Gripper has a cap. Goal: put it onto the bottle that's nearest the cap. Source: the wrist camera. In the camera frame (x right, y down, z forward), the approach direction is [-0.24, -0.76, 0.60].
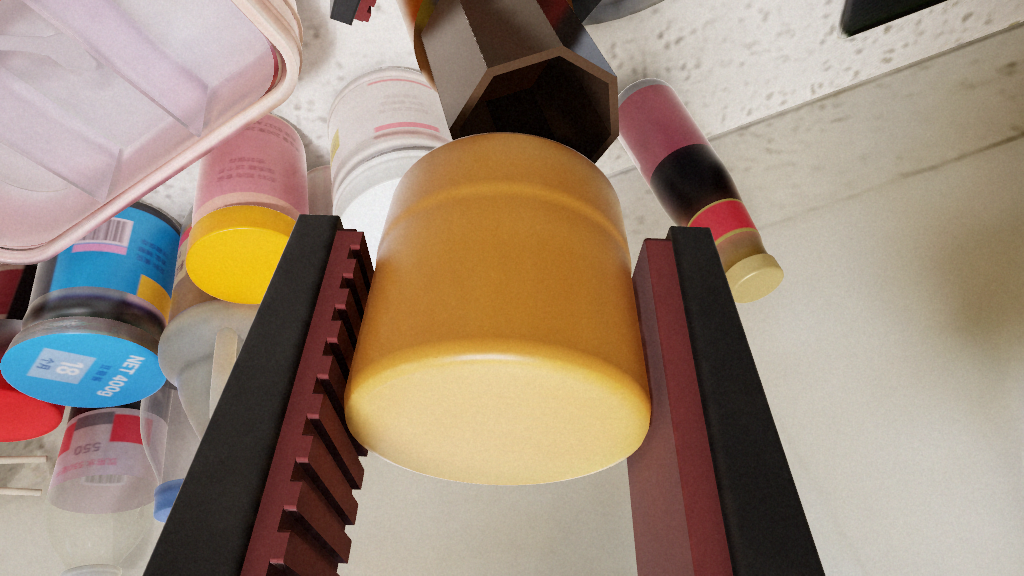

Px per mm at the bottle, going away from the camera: 5.0
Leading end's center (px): [506, 225]
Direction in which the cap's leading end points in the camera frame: [0.02, -0.78, 0.62]
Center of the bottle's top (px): [538, 133]
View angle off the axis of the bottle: 40 degrees
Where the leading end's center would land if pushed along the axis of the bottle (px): [484, 160]
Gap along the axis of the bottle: 14.8 mm
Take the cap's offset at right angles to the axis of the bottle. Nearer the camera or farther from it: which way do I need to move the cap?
Nearer the camera.
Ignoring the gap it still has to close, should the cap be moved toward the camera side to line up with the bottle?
Yes
